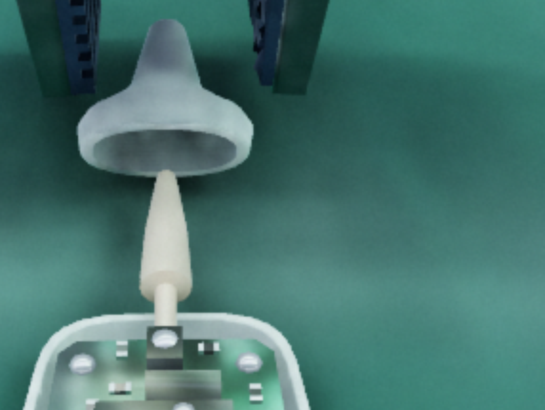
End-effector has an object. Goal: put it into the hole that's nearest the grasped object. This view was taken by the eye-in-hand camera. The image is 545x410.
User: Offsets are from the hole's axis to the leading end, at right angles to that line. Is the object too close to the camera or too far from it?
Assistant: Too far
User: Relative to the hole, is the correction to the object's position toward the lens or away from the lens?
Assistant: Toward the lens
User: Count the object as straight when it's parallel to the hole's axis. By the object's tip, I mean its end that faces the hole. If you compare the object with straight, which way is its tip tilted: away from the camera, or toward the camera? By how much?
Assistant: Away from the camera, 8.5 degrees
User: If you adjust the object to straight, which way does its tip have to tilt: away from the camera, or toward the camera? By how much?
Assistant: Toward the camera, 8.5 degrees
